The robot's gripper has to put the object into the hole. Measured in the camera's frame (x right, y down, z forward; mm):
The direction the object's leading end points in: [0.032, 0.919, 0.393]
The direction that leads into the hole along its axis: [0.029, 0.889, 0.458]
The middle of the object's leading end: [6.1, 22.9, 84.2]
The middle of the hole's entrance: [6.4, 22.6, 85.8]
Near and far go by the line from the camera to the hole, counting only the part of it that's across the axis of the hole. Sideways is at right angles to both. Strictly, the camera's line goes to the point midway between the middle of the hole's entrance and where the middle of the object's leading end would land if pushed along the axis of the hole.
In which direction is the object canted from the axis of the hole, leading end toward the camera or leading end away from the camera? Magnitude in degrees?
4.1° toward

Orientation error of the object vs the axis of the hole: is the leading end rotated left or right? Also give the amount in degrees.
0.5° right

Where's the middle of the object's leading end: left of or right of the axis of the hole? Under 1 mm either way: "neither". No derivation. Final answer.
neither

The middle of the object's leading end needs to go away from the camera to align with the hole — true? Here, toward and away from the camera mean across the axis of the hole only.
Yes
